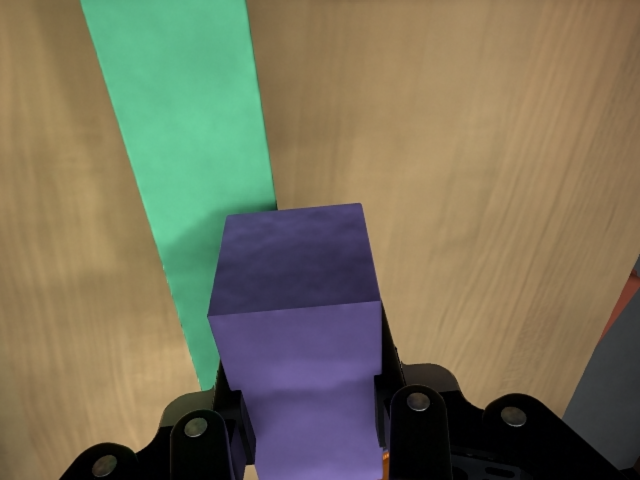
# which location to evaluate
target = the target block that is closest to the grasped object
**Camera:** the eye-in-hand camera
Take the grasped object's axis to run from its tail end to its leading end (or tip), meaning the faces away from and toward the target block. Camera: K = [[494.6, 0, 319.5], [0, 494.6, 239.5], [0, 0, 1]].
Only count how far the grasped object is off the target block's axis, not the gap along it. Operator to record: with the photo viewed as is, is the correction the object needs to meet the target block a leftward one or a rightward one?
Leftward
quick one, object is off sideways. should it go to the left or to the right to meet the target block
to the left
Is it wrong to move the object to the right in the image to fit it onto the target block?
Yes
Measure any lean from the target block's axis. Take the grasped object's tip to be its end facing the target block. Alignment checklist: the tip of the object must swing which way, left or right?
left
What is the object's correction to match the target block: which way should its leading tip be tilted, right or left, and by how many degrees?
Left, 14 degrees
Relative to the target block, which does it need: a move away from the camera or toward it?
toward
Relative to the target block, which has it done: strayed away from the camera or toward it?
away
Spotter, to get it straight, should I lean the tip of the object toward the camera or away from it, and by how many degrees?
Away from the camera, 4°
